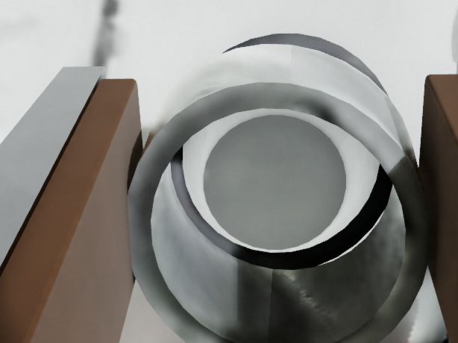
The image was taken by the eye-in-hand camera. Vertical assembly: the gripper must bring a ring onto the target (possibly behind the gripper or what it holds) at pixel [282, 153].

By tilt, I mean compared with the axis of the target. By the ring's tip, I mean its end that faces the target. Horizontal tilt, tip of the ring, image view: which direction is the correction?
Left

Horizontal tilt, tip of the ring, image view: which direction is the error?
Right

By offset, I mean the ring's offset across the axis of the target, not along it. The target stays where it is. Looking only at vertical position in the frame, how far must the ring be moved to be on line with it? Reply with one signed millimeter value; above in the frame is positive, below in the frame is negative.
+2 mm

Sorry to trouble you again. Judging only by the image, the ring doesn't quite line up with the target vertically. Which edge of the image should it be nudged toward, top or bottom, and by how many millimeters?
Top, 2 mm

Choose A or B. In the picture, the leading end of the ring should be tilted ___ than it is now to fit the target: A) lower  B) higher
A

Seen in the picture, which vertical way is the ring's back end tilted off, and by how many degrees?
Down, 21°
